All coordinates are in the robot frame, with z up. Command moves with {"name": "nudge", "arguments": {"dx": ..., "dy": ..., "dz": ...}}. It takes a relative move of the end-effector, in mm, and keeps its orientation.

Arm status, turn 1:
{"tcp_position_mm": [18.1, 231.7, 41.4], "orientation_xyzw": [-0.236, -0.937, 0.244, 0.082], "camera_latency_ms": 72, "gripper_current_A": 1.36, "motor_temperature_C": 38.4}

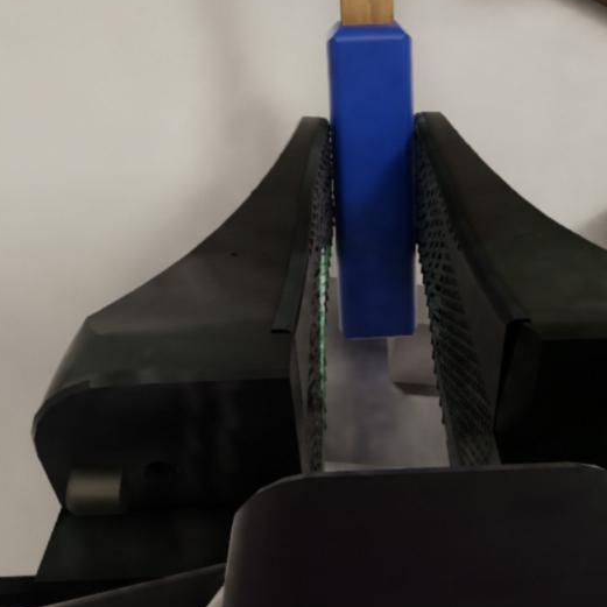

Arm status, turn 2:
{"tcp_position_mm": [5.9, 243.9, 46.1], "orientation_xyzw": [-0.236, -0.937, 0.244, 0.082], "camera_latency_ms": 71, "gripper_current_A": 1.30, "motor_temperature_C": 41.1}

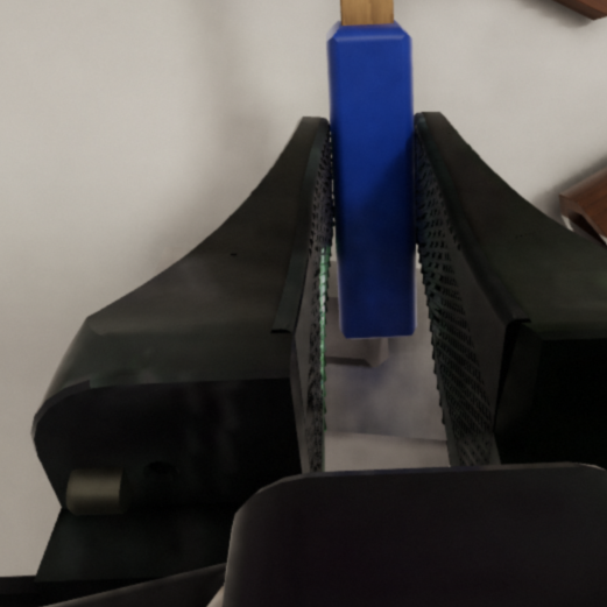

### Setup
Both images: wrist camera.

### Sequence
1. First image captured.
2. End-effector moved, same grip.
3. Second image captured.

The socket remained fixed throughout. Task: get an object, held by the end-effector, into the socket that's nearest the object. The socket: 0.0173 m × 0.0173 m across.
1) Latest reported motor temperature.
41.1 C
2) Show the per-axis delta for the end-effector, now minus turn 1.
[-12.2, 12.2, 4.7]
